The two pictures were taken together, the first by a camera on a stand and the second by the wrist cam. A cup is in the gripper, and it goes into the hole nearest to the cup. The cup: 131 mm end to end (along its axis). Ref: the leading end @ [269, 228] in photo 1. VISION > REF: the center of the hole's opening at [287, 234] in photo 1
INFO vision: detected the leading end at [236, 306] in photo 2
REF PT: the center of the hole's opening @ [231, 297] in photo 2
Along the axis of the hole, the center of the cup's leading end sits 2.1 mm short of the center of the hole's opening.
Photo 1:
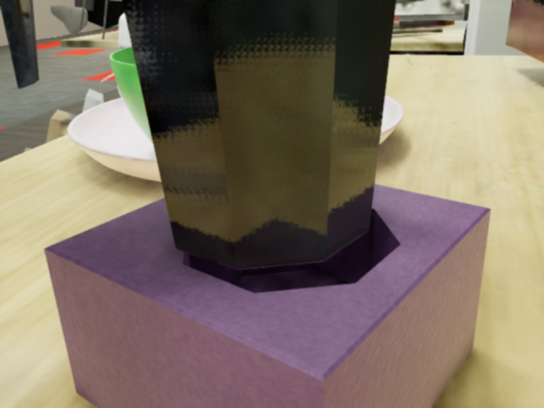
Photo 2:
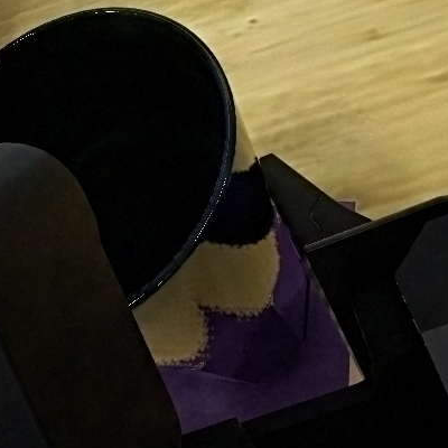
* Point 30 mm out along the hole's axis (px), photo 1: [284, 127]
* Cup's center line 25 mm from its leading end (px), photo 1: [264, 138]
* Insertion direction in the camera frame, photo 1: [0.04, 0.92, 0.39]
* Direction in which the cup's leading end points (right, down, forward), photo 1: [0.05, 0.94, 0.33]
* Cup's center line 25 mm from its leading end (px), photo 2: [215, 287]
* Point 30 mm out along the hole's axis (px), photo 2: [208, 269]
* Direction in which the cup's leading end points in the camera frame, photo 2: [0.36, 0.53, 0.77]
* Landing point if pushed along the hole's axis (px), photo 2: [238, 307]
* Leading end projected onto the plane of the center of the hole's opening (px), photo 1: [270, 235]
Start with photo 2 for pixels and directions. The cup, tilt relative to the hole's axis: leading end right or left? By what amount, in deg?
3 deg right
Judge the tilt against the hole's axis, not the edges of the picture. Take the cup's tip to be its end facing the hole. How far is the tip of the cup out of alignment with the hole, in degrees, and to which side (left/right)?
3 degrees, right
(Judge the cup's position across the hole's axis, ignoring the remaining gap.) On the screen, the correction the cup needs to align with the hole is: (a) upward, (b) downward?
(a) upward
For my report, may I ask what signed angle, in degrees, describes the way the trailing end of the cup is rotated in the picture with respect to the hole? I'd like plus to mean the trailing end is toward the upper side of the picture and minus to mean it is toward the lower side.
-2°
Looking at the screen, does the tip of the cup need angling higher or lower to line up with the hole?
Lower
